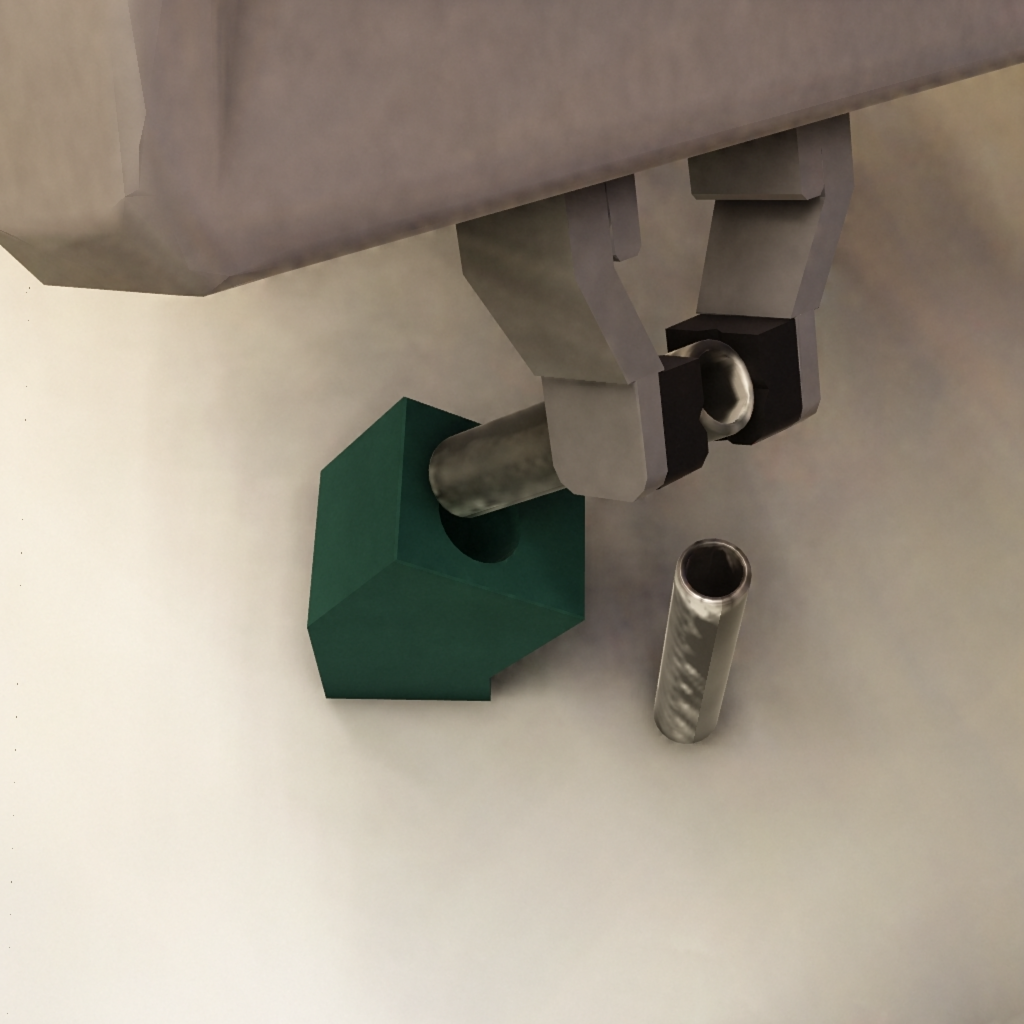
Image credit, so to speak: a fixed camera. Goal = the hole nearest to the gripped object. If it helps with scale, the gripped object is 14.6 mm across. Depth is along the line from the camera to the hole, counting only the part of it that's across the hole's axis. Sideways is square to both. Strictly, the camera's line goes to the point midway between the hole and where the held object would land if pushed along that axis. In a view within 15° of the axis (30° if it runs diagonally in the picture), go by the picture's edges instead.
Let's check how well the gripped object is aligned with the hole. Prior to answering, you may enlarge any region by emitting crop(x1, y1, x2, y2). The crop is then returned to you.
crop(340, 330, 650, 640)
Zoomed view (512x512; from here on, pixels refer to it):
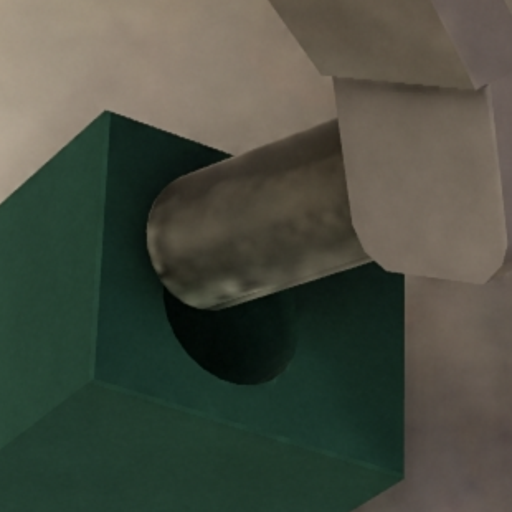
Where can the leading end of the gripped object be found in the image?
(198, 244)
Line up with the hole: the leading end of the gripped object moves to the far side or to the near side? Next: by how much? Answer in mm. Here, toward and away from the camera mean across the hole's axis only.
1 mm to the far side
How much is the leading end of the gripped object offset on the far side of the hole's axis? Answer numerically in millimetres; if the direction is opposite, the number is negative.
-1
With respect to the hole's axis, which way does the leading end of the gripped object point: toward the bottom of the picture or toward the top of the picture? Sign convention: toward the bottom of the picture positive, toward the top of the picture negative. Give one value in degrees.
-12
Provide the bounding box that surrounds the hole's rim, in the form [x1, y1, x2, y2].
[163, 236, 298, 385]
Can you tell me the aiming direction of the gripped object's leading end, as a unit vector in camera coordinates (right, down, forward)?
[-0.62, 0.20, 0.76]
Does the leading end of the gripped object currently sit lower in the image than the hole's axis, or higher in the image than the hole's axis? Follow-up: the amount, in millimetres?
8 mm higher
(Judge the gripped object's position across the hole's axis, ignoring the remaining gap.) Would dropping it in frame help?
Yes
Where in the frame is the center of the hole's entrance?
(231, 310)
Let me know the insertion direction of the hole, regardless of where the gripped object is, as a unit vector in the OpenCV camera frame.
[-0.54, 0.40, 0.74]
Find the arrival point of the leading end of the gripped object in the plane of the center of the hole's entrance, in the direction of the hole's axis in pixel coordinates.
(185, 254)
